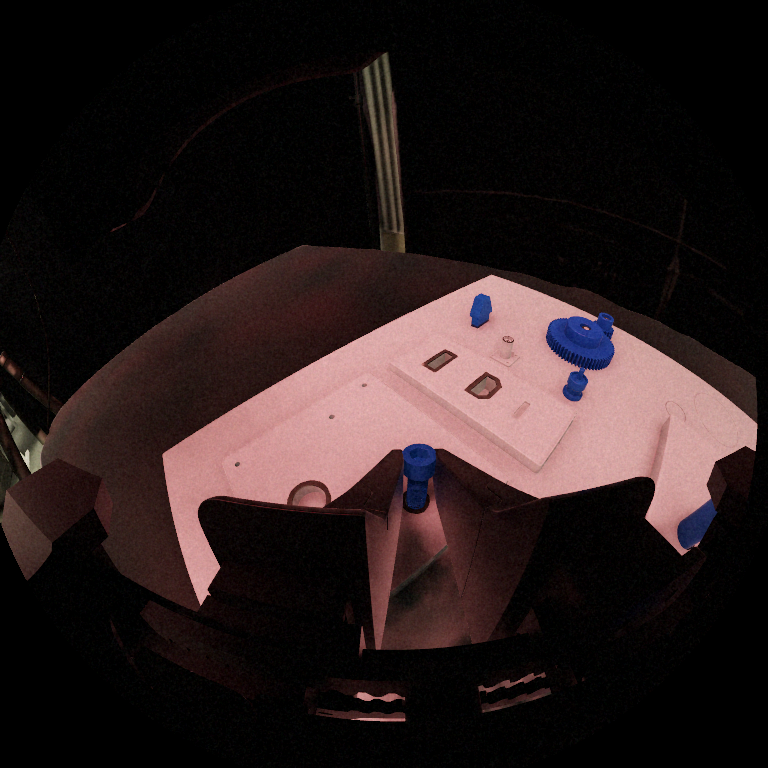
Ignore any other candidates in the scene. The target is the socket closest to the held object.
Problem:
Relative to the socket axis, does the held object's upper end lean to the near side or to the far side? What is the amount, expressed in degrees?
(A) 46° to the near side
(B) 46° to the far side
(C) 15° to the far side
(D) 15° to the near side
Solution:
C
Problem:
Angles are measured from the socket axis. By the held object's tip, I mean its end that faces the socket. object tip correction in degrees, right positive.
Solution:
4
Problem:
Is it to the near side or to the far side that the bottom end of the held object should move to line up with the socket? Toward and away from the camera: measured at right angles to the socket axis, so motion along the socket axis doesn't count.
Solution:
Far side
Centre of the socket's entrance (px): x=415, y=500
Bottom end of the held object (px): x=415, y=501
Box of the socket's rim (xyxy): [405, 491, 425, 509]
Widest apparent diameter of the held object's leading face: 19 px
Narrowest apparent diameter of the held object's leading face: 14 px
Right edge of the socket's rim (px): x=425, y=500
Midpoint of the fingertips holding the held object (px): x=413, y=461
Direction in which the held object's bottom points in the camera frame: [0.02, 0.89, 0.46]
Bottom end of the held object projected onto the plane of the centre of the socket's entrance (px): x=415, y=503
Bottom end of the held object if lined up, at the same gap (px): x=415, y=498
